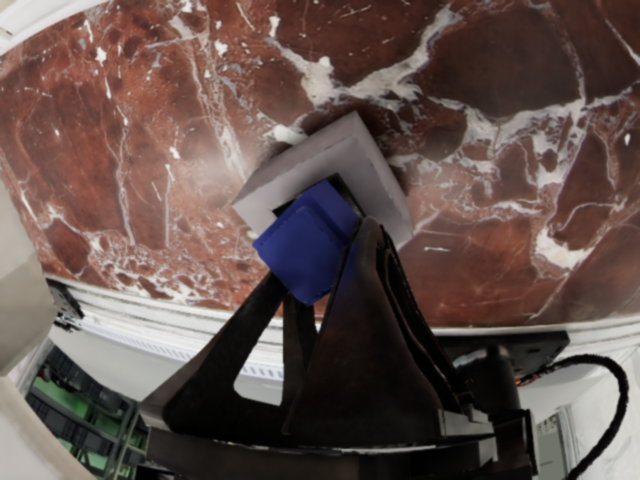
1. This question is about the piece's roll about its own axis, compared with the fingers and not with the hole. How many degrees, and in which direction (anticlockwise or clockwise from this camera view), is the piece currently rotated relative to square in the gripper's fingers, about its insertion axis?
13°, anticlockwise
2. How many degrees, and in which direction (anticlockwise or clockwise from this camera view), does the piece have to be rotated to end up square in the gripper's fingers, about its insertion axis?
13°, clockwise
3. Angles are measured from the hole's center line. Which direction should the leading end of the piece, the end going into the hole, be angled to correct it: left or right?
left
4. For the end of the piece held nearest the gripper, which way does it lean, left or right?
left
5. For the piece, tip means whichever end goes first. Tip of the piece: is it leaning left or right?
Right.
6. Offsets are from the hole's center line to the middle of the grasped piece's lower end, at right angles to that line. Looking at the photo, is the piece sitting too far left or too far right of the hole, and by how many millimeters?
Too far right, 1 mm
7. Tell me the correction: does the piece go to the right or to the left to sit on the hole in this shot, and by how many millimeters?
To the left, 1 millimeter
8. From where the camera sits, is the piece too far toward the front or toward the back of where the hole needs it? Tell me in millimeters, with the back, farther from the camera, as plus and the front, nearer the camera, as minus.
-3 mm
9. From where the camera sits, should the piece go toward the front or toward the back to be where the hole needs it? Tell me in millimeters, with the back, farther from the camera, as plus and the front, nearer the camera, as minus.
+3 mm
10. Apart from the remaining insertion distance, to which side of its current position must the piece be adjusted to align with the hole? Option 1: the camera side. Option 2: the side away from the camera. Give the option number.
2
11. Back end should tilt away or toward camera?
away
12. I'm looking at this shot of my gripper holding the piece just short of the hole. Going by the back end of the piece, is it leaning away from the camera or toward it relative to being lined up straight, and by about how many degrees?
Toward the camera, 14°
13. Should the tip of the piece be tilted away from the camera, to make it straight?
No
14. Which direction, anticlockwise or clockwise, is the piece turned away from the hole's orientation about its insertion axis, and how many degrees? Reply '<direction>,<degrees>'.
anticlockwise,15
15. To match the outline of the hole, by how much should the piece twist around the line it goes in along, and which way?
Clockwise, 15°.
